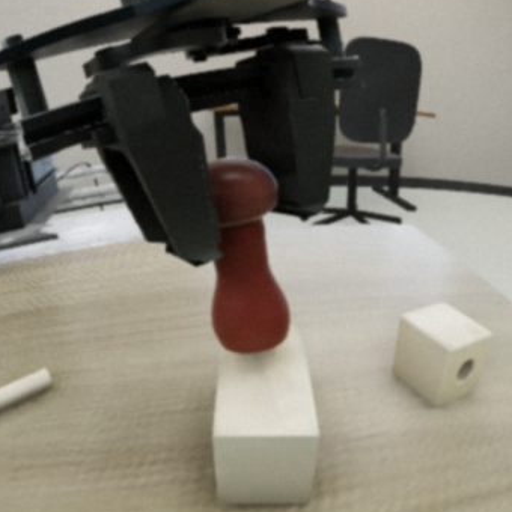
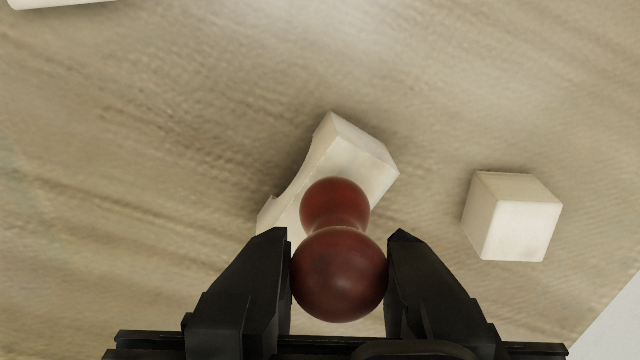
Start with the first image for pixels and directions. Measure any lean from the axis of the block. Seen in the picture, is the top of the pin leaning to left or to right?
left
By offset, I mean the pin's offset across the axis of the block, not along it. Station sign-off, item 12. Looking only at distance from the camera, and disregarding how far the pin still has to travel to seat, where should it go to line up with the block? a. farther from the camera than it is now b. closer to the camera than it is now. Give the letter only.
b
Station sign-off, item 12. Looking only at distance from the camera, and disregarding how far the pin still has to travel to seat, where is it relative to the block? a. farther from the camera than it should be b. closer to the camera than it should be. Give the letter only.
a
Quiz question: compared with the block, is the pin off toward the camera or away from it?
Away from it
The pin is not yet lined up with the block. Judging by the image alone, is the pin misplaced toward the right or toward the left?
Toward the left
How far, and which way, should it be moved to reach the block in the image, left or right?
3.1 mm right
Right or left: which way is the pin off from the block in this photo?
It's off to the left.
